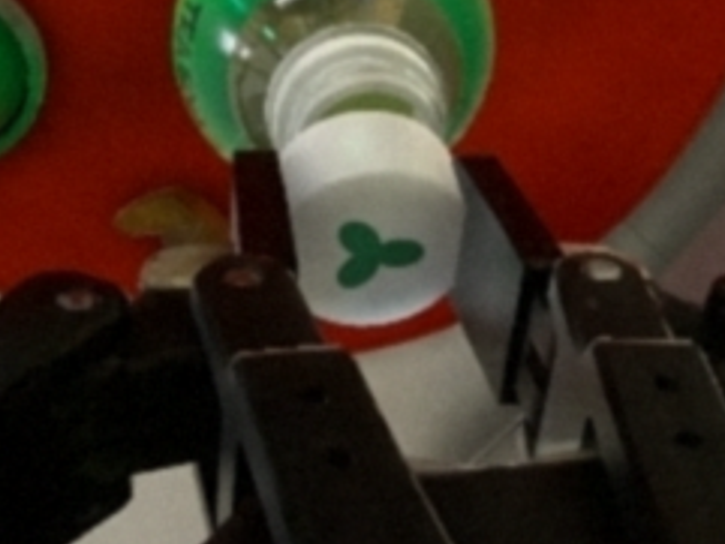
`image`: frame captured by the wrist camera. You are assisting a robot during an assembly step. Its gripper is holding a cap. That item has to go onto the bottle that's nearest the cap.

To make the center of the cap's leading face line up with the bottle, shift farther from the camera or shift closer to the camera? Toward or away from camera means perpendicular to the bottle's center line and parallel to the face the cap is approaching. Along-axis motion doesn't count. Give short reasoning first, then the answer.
Leading end at (360, 189), bottle at (370, 153)
Gap along the axis ≈ 7.8 mm
Pushed straight on, it lands at (354, 168)
Its miss has a component of 10.4 px farther from the camera
Scale that way ≈ 5.5 px/mm
Offset = 10.4 / 5.5 = 1.9 mm
Answer: closer

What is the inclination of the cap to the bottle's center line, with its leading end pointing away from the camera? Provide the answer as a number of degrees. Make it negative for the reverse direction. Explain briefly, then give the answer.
If it were straight, the cap would be seen about 26° from end-on
It's seen about 37° from end-on
Its tail end leans 37 - 26 = 11° farther from the camera, so its leading end points closer to the camera
Answer: -11

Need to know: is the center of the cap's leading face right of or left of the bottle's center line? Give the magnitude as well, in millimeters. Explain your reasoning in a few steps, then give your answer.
Leading end at (360, 189), bottle at (370, 153)
Gap along the axis ≈ 7.8 mm
Pushed straight on, it lands at (354, 168)
Its miss has a component of 19.6 px left
Scale that way ≈ 6.08 px/mm
Offset = 19.6 / 6.08 = 3.2 mm
Answer: 3.2 mm left
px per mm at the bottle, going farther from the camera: 5.5
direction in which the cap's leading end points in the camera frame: [-0.01, -0.53, 0.85]
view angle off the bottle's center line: 25°
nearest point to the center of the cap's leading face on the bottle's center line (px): (376, 172)
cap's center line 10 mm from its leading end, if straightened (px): (368, 217)
